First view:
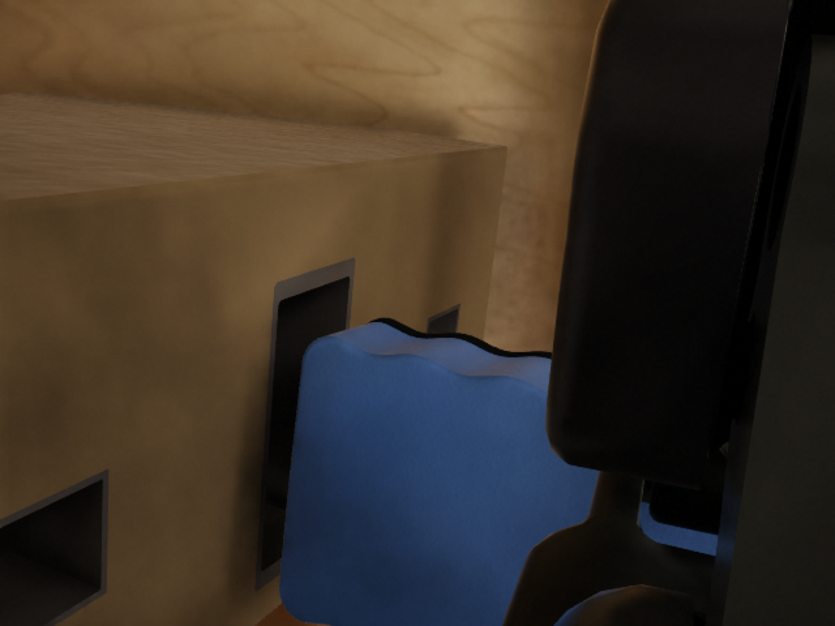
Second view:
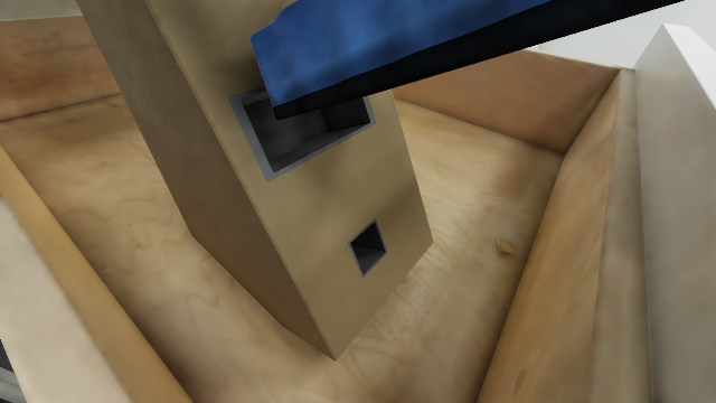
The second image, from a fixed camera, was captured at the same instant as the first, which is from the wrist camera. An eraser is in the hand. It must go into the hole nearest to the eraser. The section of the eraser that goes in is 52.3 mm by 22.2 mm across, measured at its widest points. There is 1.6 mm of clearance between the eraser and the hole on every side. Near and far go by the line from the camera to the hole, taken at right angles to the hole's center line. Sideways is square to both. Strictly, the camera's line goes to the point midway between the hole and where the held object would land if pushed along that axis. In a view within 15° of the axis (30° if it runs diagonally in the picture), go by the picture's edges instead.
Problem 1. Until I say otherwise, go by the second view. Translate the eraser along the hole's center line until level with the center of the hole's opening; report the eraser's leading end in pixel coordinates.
[304, 81]
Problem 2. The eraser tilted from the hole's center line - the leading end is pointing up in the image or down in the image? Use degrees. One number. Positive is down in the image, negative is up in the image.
-1
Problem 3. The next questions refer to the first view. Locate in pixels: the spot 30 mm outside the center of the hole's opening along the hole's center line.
[443, 463]
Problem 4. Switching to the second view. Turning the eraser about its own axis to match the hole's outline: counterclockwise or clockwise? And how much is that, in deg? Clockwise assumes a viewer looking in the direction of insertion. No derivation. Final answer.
5° counterclockwise
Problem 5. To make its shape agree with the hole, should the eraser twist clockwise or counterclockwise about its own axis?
Counterclockwise
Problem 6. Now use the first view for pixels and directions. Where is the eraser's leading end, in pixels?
[318, 458]
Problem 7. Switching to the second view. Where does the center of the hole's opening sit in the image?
[317, 113]
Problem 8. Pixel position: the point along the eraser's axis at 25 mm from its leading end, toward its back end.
[376, 48]
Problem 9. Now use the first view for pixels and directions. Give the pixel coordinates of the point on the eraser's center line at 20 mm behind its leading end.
[417, 487]
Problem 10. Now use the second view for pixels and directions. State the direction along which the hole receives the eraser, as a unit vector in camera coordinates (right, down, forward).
[-0.70, -0.03, 0.71]
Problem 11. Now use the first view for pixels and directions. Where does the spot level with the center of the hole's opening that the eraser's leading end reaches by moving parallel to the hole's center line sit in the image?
[271, 443]
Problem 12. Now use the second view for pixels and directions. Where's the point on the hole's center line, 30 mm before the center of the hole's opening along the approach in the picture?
[375, 94]
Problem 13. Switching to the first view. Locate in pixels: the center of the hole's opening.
[306, 422]
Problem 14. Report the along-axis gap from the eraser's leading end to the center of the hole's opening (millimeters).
10
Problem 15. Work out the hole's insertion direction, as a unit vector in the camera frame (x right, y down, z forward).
[-0.89, -0.21, 0.40]
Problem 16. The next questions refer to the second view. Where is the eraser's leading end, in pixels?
[321, 73]
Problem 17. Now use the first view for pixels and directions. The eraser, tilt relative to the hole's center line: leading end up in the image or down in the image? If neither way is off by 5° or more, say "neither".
neither
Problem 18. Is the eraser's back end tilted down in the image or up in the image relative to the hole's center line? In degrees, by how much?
1° up
